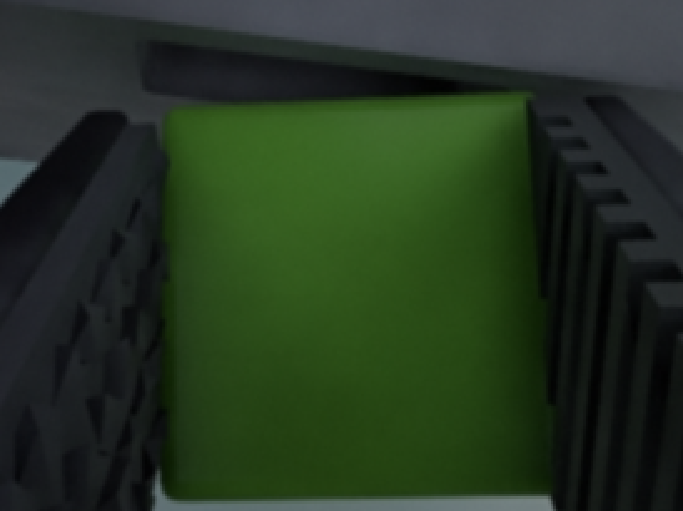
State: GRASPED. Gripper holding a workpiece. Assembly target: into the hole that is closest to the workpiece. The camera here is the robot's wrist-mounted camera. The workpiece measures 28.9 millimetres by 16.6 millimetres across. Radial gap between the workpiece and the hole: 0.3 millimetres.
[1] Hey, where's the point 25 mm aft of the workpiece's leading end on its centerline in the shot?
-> [362, 429]
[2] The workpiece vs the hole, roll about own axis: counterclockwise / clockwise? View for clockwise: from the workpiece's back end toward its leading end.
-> Counterclockwise
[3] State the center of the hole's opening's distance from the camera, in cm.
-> 7.4 cm
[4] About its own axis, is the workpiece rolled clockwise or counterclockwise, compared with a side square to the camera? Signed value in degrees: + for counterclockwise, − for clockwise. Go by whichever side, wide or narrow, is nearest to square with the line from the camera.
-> 1
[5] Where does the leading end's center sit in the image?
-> [352, 119]
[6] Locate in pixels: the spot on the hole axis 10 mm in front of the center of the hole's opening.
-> [303, 206]
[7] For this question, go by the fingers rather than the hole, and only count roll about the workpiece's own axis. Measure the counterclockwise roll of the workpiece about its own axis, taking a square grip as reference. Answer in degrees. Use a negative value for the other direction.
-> 2
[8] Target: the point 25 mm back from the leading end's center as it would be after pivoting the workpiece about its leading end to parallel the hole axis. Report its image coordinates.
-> [326, 428]
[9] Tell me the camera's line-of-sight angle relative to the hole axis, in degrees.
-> 76 degrees
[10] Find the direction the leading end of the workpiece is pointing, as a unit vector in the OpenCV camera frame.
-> [-0.03, -0.98, 0.18]
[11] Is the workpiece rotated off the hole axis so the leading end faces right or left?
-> Left
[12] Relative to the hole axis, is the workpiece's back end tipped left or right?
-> Right
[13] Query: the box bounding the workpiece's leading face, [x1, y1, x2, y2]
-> [158, 86, 545, 146]
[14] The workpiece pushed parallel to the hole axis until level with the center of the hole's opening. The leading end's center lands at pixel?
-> [354, 91]
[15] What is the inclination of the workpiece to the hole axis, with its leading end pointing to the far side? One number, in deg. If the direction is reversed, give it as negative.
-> 1
